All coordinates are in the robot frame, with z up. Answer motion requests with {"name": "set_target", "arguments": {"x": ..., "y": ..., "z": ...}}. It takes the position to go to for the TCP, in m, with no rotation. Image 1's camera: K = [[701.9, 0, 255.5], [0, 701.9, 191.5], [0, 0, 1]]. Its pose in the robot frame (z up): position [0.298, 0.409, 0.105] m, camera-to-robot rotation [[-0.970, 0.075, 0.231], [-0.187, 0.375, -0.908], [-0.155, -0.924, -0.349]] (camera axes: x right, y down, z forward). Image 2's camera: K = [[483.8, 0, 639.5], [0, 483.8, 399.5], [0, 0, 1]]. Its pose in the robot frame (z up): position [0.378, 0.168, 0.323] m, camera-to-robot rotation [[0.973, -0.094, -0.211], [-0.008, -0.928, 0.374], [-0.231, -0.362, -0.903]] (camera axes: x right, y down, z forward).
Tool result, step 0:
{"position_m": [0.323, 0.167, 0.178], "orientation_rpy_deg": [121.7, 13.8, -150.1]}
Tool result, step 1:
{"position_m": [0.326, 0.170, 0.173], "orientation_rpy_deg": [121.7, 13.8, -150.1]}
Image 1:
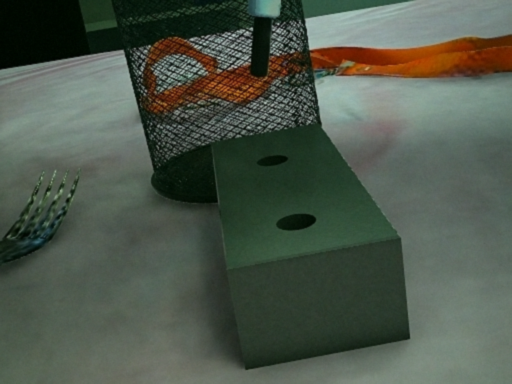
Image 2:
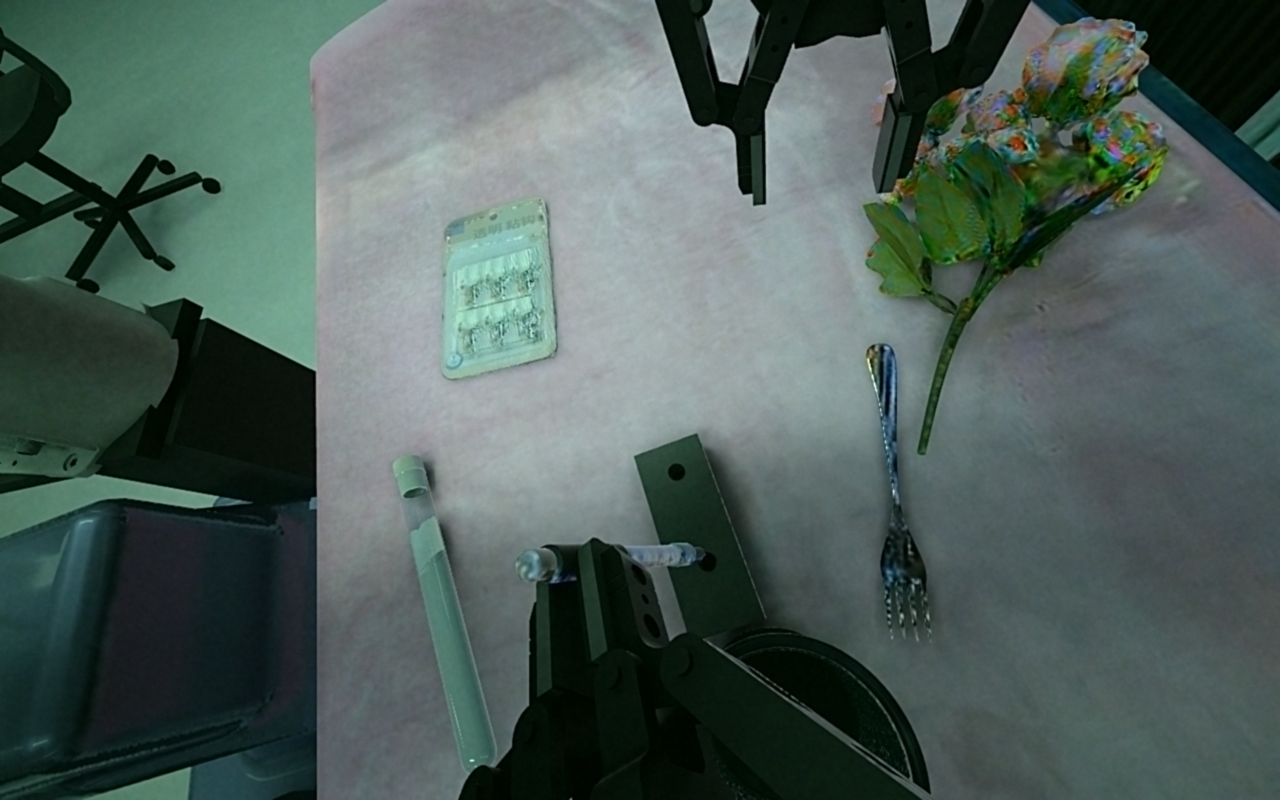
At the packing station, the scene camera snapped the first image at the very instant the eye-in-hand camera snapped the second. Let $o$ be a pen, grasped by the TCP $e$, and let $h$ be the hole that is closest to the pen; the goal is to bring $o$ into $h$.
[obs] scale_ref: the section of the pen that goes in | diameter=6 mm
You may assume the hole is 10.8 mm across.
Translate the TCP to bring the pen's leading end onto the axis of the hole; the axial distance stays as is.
{"name": "set_target", "arguments": {"x": 0.326, "y": 0.168, "z": 0.173}}
